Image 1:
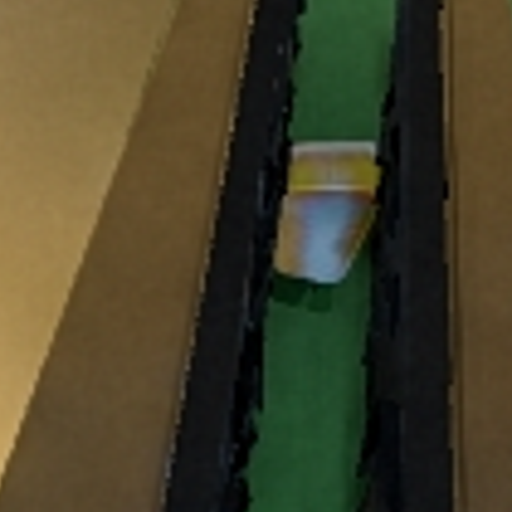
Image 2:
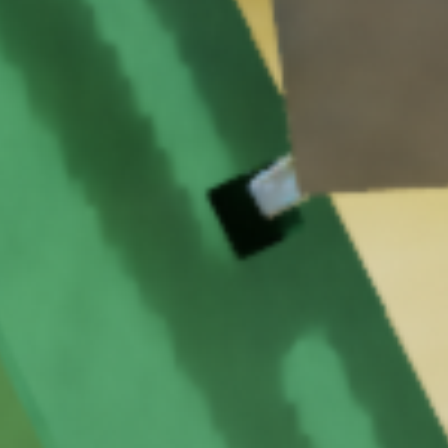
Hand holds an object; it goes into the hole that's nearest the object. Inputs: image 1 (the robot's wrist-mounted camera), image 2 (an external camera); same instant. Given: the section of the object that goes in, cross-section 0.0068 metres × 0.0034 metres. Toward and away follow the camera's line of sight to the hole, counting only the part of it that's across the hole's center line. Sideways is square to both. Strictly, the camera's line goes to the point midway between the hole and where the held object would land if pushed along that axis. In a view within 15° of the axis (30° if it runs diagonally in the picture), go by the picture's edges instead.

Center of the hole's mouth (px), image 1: (280, 267)
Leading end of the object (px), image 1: (308, 265)
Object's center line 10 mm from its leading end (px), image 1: (329, 198)
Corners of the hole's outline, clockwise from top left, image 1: (232, 221), (338, 249), (330, 315), (220, 286)
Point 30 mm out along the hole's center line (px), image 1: (414, 30)
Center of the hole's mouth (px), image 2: (256, 209)
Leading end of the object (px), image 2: (264, 195)
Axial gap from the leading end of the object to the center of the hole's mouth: 2.3 mm
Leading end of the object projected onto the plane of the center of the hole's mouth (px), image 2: (239, 207)
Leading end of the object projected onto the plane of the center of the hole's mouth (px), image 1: (299, 281)
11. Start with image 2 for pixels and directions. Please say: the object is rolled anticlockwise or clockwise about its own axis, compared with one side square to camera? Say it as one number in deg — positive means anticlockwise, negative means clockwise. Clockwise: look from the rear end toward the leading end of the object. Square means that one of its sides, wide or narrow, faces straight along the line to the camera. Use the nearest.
0
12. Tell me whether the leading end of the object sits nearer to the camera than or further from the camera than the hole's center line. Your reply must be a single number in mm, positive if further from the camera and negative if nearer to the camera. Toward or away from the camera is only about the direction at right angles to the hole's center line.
-1.6
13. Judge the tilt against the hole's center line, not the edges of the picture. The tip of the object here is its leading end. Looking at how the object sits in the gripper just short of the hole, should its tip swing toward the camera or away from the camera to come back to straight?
Its tip should swing 8° away from the camera.
